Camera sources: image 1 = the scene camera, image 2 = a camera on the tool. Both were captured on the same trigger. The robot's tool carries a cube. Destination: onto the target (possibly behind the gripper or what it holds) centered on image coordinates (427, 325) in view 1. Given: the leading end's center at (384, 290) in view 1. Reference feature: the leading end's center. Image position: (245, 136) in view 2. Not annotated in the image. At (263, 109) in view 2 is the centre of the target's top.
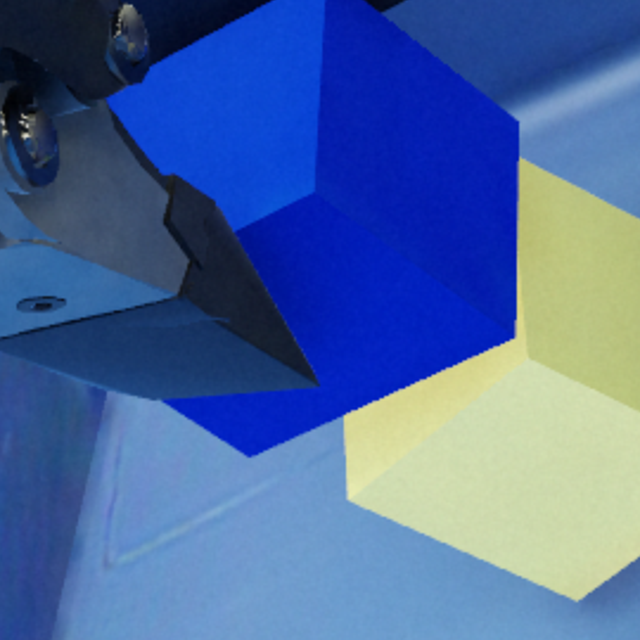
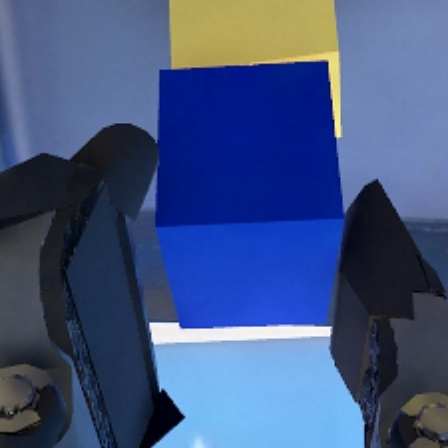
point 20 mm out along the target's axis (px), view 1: (273, 249)
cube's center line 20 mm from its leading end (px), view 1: (253, 197)
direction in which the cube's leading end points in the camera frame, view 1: [0.65, 0.47, 0.60]
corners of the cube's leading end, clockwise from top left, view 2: (159, 69), (328, 60), (314, 190), (181, 196)
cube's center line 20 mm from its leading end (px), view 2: (249, 230)
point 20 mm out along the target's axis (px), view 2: (269, 211)
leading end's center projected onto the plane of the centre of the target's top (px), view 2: (244, 116)
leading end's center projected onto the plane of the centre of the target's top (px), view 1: (415, 306)

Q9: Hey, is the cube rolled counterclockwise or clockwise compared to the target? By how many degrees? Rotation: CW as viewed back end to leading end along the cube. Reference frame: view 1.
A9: 7° clockwise

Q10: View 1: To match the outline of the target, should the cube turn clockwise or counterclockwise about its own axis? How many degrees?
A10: 7° counterclockwise

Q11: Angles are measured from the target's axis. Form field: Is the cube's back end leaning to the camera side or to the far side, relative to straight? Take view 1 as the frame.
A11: The back end leans 7° to the camera side.

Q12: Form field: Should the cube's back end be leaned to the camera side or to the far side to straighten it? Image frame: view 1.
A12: The back end should be leaned 7° to the far side.

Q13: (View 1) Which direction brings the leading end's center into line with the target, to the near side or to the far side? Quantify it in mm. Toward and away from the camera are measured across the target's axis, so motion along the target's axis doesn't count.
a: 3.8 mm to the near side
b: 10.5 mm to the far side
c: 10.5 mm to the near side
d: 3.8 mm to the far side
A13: a

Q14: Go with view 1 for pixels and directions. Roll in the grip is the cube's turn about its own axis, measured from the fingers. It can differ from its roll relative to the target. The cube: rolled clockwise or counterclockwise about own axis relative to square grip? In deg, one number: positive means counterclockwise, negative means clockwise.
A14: 0

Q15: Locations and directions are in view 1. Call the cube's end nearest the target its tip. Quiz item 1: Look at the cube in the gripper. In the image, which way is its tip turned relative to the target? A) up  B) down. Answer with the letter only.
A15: B

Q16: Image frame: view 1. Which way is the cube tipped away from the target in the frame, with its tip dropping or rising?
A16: dropping
